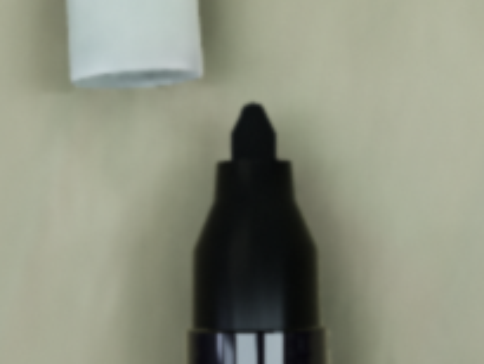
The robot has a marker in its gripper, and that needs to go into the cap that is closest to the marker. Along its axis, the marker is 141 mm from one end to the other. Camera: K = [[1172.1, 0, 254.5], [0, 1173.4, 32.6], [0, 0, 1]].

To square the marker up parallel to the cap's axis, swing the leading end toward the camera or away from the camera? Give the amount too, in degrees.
1.4° toward
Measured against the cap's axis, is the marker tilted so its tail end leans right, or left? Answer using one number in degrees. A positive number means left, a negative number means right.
3.6
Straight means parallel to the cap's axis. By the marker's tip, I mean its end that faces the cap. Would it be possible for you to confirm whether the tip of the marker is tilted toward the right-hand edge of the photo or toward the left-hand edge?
It is tilted toward the right-hand edge.
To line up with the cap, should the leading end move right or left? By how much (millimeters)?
12 mm left
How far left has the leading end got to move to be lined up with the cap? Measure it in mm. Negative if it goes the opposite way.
12
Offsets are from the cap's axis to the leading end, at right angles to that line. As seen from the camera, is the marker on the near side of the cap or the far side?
near
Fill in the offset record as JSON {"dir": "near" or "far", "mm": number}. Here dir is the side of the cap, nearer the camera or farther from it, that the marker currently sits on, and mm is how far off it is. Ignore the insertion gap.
{"dir": "near", "mm": 4}
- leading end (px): (252, 102)
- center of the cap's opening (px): (137, 79)
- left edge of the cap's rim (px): (72, 84)
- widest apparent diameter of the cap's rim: 129 px
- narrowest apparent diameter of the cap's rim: 17 px
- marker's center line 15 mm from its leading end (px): (255, 245)
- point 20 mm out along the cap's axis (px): (149, 265)
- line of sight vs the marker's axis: 82.3°
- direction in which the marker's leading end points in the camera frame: [-0.02, -0.98, 0.19]
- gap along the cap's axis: 4 mm
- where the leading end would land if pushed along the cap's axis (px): (250, 66)
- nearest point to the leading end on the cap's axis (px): (139, 113)
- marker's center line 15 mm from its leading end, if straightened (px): (264, 245)
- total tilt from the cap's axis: 3.9°
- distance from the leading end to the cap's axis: 13 mm
